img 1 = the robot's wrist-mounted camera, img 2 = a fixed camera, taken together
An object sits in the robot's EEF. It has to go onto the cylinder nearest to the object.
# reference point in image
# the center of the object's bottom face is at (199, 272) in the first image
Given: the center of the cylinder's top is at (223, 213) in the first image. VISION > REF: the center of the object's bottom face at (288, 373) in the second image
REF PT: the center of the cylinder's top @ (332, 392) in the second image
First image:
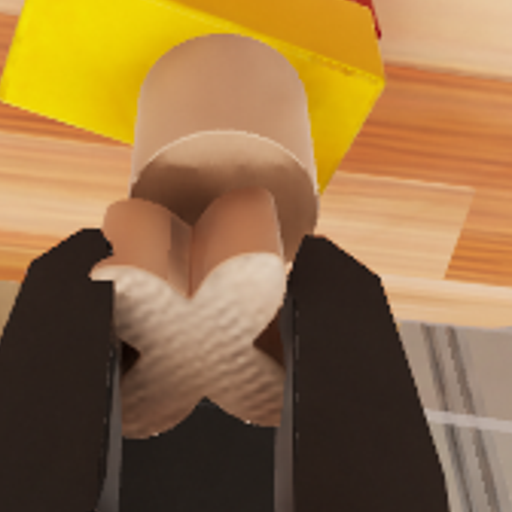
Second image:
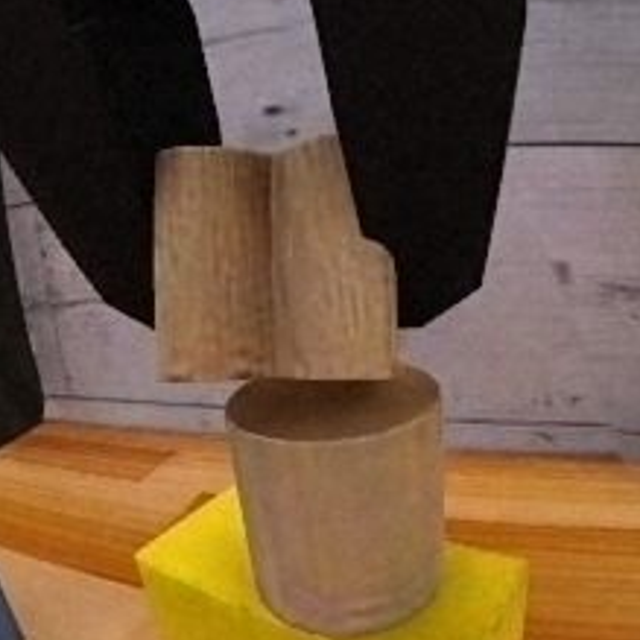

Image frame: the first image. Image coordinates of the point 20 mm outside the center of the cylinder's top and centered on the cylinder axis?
(224, 303)
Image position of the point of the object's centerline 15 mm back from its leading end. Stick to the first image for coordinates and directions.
(199, 316)
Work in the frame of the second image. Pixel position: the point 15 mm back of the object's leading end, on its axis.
(284, 247)
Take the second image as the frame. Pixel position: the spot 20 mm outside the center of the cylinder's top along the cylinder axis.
(317, 239)
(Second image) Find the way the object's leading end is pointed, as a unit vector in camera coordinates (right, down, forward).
[0.03, 1.00, 0.06]
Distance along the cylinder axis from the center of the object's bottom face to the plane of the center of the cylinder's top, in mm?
5.3 mm
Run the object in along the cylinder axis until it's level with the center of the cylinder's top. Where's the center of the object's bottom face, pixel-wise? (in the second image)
(293, 415)
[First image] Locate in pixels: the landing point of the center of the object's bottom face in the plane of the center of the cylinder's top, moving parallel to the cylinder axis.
(200, 250)
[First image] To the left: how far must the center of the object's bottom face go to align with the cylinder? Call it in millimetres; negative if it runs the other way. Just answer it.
-3.5
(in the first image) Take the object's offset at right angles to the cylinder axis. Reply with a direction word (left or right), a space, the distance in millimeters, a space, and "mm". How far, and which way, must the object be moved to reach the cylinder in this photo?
right 3.5 mm
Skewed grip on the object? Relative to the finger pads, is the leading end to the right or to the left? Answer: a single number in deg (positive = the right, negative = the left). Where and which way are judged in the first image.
0
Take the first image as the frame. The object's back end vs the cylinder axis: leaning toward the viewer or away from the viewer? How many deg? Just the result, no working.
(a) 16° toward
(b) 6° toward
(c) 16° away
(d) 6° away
a
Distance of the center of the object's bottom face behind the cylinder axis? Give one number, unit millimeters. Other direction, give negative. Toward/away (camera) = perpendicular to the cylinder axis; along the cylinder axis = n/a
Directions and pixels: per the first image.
7.0
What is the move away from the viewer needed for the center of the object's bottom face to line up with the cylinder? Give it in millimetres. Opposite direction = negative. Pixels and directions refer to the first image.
-7.0
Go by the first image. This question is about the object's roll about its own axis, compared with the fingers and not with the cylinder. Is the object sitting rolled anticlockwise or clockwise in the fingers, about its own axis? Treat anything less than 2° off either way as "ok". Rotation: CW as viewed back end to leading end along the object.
anticlockwise
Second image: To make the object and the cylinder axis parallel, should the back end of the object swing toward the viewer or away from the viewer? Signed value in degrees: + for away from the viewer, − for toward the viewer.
-16
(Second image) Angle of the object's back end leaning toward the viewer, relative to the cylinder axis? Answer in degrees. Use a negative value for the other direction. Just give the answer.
-16
